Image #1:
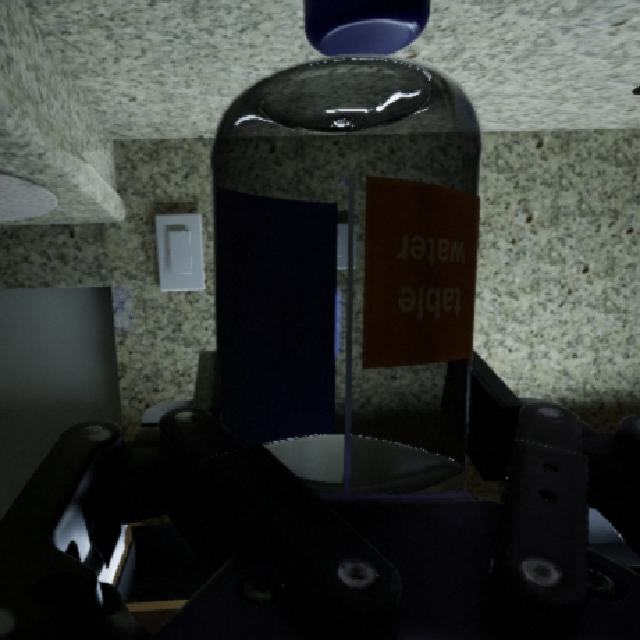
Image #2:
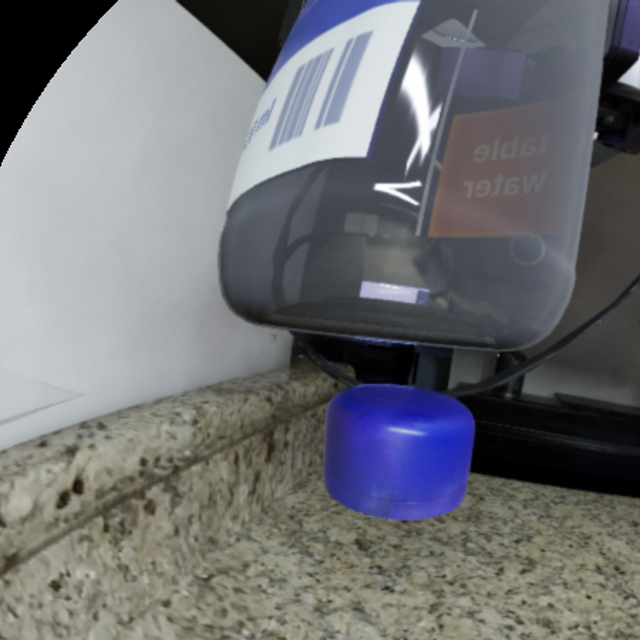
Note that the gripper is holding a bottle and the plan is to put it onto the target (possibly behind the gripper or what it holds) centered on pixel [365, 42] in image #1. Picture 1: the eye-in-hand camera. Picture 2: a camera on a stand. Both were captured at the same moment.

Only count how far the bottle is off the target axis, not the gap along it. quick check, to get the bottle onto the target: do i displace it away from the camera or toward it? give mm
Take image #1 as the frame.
toward the camera, 1.8 mm
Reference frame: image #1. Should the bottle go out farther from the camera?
No
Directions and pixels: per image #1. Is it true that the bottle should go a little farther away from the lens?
No
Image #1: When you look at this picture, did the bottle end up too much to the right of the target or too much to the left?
left
